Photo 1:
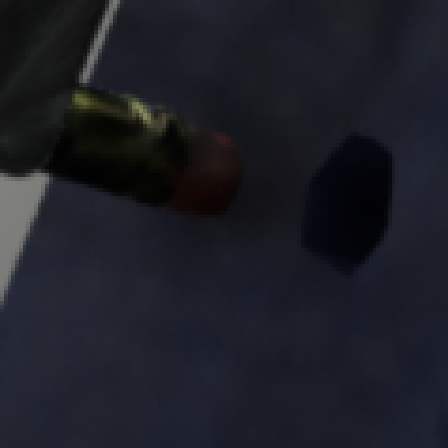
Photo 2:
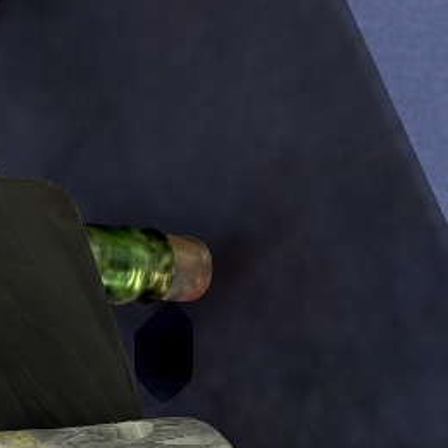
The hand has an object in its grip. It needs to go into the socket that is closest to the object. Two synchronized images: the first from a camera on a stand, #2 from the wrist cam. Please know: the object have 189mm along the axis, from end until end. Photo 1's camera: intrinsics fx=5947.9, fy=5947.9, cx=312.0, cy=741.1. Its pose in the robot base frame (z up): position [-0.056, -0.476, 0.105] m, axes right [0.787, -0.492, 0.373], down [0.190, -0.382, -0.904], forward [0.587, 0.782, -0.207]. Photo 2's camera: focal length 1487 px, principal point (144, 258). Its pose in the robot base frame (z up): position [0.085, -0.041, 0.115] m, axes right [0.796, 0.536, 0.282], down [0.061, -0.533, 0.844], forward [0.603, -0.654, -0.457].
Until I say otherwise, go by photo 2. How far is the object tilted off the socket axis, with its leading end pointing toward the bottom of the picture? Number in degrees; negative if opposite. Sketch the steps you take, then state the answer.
Leading end at (195, 269)
10 mm back along its center line: (112, 263)
If it were straight, that would be at (111, 263)
The difference has a component of 0.1 px toward the bottom of the picture
At about 10.83 px/mm, that's 0.1 / 10.83 = 0.0 mm
Its rear end leans asin(0.0 / 10) = 0° that way
=> 0
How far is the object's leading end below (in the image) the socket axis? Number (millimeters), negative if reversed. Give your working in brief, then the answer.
Leading end at (195, 269), socket at (163, 349)
Gap along the axis ≈ 2.9 mm
Pushed straight in, it lands at (218, 271)
Its miss has a component of 80.7 px toward the top of the picture
Scale that way ≈ 10.04 px/mm
Offset = 80.7 / 10.04 = 8.0 mm
=> -8.0
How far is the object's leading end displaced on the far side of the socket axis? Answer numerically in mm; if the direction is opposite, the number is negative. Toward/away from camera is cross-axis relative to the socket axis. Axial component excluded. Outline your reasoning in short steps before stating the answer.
Photo 2: leading end at (195, 269), socket at (163, 349)
Photo 1: leading end at (221, 181), socket at (346, 209)
Let g be the gap along the axis, d the offset away from photo 2's camera, and s the offset downward in photo 2
s ≈ -8.0 mm
In photo 2 it looks -2.9 mm out along the axis: 0.79 g + 0.61 d + 0.02 s = -2.9
In photo 1 it looks 8.9 mm out along the axis: 0.82 g - 0.43 d - 0.38 s = 8.9
Solving: g = 2.9 mm, d = -8.2 mm
=> -8.2
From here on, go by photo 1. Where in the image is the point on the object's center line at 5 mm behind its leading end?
(164, 162)
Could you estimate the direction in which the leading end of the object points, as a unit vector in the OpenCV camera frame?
[0.79, 0.20, 0.58]
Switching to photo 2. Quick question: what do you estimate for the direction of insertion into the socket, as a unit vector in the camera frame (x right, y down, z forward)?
[0.80, 0.06, 0.60]
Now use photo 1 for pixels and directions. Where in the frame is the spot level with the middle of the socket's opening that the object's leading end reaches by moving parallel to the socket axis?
(254, 191)
